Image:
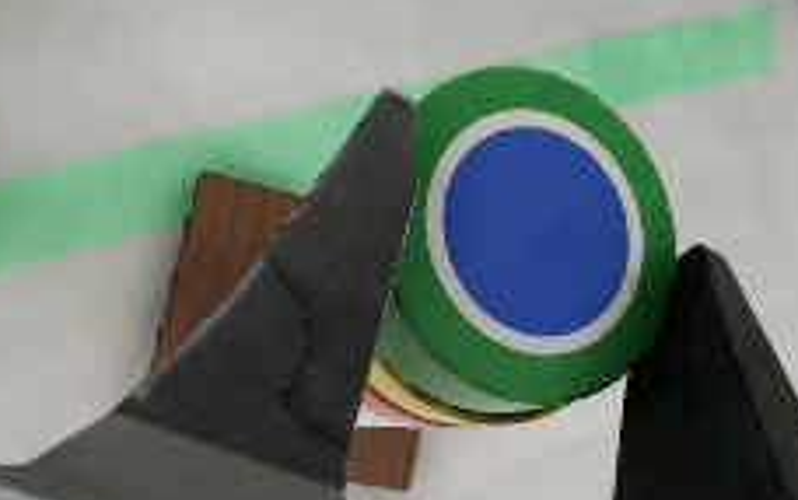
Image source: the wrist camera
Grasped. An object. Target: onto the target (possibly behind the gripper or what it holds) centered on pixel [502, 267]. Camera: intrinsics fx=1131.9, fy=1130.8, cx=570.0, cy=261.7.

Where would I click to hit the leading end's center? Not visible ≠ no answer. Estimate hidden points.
[489, 251]

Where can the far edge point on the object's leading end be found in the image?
[611, 208]

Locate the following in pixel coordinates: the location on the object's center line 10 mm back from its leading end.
[527, 235]

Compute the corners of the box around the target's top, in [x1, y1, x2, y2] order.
[348, 113, 640, 425]

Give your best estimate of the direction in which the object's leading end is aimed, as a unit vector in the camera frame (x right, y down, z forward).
[-0.52, 0.18, 0.84]

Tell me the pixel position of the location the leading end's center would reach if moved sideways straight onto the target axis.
[510, 264]

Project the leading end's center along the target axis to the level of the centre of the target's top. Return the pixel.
[481, 254]

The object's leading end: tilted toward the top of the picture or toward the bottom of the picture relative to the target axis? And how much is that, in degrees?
1 deg down

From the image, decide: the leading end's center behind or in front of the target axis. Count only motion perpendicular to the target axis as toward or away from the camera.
in front

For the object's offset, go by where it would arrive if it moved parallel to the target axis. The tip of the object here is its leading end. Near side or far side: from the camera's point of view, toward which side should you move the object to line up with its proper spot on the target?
Far side

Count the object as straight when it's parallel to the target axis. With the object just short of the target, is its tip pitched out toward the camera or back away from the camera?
Out toward the camera

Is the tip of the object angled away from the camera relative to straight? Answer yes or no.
no

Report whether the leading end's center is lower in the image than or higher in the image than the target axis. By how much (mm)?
2 mm higher
